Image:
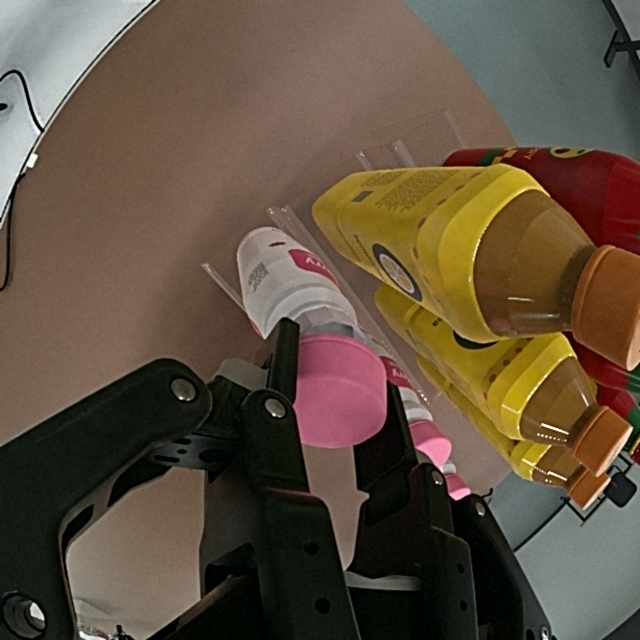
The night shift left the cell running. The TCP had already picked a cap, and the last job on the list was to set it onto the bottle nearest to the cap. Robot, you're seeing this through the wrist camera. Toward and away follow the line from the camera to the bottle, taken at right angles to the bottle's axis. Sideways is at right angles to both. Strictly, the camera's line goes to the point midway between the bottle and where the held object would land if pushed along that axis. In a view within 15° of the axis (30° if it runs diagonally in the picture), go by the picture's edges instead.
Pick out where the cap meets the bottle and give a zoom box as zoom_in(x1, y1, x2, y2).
zoom_in(210, 250, 430, 470)
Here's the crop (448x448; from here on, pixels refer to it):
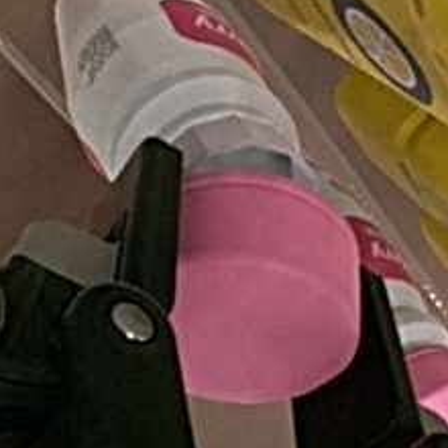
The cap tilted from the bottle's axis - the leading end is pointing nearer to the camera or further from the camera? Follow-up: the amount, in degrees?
3 deg nearer
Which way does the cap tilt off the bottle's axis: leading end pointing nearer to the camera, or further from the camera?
nearer
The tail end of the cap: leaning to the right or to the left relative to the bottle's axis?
left
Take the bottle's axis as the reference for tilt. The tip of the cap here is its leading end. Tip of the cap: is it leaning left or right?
Right.
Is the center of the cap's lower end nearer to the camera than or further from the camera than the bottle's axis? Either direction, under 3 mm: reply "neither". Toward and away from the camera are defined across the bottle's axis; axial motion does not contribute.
neither
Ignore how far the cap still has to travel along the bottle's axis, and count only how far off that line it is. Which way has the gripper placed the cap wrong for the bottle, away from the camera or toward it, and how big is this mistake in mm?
Toward the camera, 2 mm.
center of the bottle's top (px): [241, 220]
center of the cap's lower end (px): [243, 254]
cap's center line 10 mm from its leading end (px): [238, 298]
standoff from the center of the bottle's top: 11 mm
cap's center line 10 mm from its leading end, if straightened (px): [262, 286]
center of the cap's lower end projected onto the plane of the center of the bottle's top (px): [225, 222]
